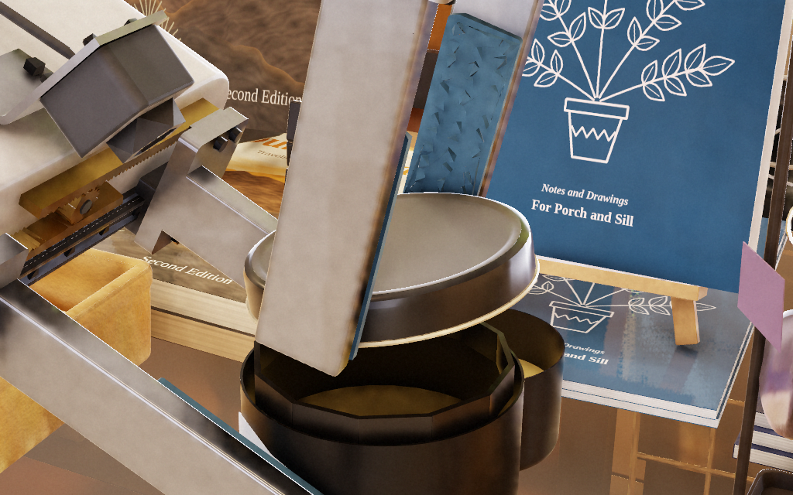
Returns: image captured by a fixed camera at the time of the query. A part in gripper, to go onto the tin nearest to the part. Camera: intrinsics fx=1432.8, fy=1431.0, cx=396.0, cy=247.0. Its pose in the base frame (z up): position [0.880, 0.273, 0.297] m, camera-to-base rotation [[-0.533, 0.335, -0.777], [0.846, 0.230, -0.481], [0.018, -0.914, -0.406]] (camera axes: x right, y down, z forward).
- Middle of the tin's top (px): [381, 351]
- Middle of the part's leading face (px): [392, 282]
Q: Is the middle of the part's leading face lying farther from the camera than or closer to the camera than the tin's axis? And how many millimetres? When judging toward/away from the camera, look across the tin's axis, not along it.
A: Farther, 11.0 mm
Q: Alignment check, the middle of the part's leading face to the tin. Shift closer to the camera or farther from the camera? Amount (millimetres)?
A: Closer, 11.0 mm
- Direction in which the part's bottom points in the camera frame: [0.13, 0.92, 0.36]
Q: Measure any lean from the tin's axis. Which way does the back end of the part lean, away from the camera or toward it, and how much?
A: Away from the camera, 3 degrees.
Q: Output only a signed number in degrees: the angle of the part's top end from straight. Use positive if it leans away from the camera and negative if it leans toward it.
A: 3
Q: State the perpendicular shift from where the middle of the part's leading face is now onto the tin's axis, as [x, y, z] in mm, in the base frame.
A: [10.4, 4.1, 0.0]
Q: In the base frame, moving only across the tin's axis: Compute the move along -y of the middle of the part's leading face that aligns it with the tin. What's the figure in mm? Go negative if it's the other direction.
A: -4.1
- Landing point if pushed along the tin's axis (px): [391, 329]
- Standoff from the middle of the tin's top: 12.0 mm
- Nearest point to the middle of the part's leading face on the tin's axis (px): [382, 303]
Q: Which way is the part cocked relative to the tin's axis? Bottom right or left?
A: Right
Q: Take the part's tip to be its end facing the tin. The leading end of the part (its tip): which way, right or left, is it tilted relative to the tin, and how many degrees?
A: Right, 9°
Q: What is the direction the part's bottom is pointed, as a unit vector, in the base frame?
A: [-0.04, 0.15, -0.99]
